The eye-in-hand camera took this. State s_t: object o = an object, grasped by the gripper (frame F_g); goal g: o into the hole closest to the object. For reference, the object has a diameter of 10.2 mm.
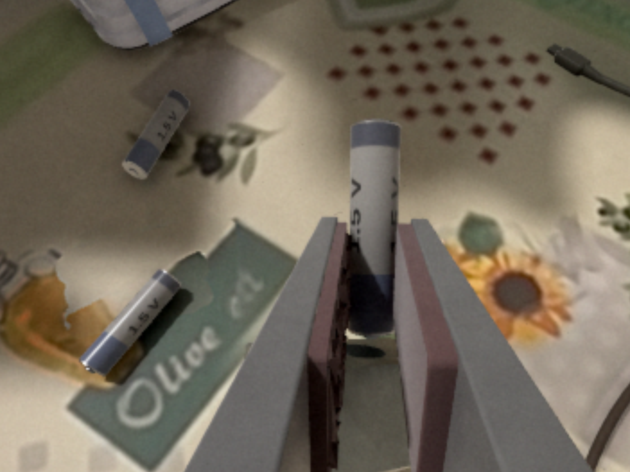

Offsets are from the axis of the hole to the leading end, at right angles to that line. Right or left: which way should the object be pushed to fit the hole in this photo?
It should be pushed to the left.

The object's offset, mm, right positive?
2 mm

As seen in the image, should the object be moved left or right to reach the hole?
Left

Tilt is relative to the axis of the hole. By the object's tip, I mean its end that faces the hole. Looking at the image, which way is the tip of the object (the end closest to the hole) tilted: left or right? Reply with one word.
right
